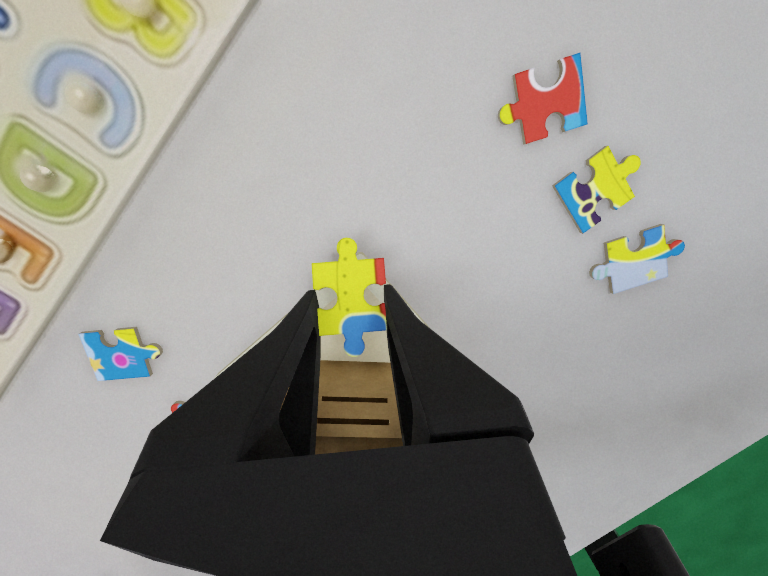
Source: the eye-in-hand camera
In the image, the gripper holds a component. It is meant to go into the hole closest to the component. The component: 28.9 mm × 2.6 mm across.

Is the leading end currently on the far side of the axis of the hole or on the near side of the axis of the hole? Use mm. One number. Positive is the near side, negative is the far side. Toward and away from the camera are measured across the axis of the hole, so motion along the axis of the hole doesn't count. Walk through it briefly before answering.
Leading end at [355, 356], hole at [353, 421]
Gap along the axis ≈ 27.7 mm
Pushed straight in, it lands at [352, 415]
Its miss has a component of 6.2 px to the far side
Scale that way ≈ 1.63 px/mm
Offset = 6.2 / 1.63 = 3.8 mm
Answer: -3.8

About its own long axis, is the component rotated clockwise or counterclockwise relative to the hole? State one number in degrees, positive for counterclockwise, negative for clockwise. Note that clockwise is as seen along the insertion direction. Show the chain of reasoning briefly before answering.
Across its leading end, its midline runs from [347, 357] to [363, 355]
Matched to the hole, that would run from [347, 357] to [363, 355]
So it's rolled about 0°
Answer: 0

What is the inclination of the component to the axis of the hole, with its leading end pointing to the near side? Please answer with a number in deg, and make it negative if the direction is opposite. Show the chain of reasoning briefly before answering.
If it were straight, the component would be seen about 61° from end-on
It's seen about 83° from end-on
Its back end leans 83 - 61 = 22° to the far side, so its leading end points to the near side
Answer: +22

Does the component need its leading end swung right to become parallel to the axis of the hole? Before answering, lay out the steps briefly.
Leading end at [355, 356]
30 mm back along its center line: [349, 281]
If it were straight, that would be at [358, 284]
The difference has a component of 9.0 px left
At about 2.61 px/mm, that's 9.0 / 2.61 = 3.4 mm
Its back end leans asin(3.4 / 30) = 7° that way, so its leading end points right
Answer: No
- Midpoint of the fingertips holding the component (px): [351, 299]
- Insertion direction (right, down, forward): [-0.06, 0.95, 0.30]
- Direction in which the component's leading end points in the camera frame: [0.08, 0.99, -0.07]
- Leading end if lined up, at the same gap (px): [355, 361]
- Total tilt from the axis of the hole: 23°
